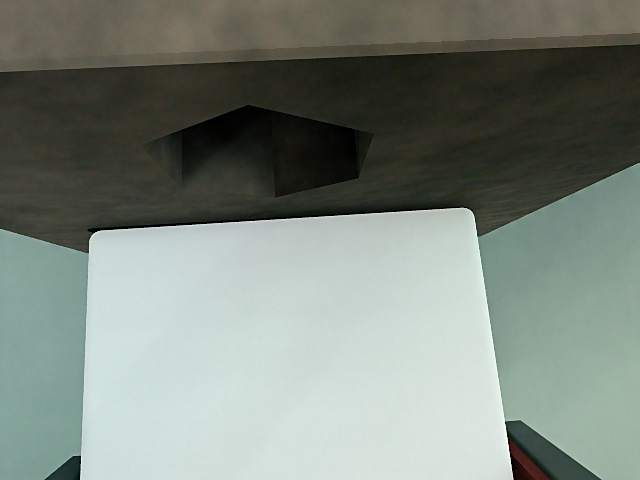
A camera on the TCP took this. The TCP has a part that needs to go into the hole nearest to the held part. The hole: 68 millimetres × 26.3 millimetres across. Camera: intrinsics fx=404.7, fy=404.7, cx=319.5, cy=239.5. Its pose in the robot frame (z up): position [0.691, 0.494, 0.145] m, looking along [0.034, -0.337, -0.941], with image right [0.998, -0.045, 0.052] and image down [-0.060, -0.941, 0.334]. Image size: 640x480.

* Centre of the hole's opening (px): [285, 232]
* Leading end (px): [288, 231]
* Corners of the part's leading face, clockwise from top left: [85, 229], [476, 204], [433, 233], [144, 252]
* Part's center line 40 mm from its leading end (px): [300, 448]
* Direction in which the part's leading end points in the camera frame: [-0.07, -0.98, 0.19]
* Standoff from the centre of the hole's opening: 0.000 m
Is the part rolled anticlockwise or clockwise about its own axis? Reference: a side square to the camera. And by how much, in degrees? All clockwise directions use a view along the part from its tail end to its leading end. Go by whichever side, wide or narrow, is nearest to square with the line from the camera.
Anticlockwise, 2.3°
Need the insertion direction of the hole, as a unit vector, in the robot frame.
[0.00, 0.86, -0.50]
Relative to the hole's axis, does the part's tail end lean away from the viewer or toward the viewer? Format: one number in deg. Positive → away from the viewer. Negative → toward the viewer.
-0.5
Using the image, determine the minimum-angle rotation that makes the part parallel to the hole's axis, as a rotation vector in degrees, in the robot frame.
[0, 0, 0]
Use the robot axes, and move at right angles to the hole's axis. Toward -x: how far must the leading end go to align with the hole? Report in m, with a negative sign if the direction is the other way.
0.001
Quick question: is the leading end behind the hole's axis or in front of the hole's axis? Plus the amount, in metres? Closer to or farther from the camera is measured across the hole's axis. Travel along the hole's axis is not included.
In front, 0.003 m
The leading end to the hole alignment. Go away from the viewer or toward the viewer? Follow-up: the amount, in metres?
Away, 0.003 m
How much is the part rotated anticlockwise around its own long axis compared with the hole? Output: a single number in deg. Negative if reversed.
0.0
